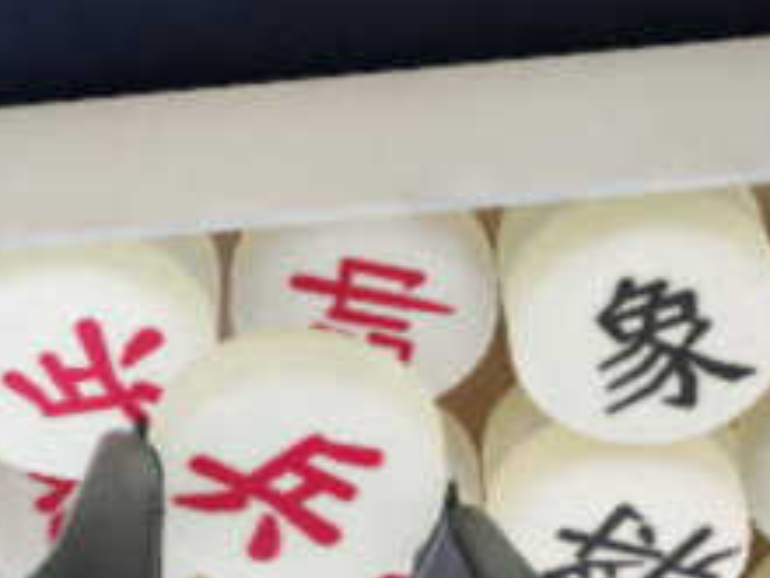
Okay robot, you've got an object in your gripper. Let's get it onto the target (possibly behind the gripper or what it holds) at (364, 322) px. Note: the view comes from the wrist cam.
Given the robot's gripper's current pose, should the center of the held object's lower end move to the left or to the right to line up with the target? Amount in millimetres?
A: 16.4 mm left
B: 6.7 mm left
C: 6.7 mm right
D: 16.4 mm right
C

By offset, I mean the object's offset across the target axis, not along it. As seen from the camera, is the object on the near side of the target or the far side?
near

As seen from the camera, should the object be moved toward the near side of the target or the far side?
far

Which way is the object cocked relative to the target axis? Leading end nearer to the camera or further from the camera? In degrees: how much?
0.0 degrees

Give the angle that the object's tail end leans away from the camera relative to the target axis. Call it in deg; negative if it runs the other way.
0.0

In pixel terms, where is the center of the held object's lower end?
[295, 431]

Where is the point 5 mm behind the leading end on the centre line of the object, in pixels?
[295, 468]

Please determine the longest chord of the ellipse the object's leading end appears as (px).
290 px

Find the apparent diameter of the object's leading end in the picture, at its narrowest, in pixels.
216 px

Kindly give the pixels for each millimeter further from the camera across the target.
7.9

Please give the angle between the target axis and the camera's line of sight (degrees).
39.1 degrees

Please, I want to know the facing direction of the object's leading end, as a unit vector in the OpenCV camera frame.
[-0.01, -0.58, 0.81]

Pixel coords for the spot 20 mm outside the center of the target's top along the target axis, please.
[369, 462]

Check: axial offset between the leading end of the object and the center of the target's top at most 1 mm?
no

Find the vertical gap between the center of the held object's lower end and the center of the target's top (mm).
18.4 mm

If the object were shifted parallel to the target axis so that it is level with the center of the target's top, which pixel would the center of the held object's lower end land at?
[296, 304]

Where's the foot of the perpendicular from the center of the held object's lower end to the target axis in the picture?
[369, 450]
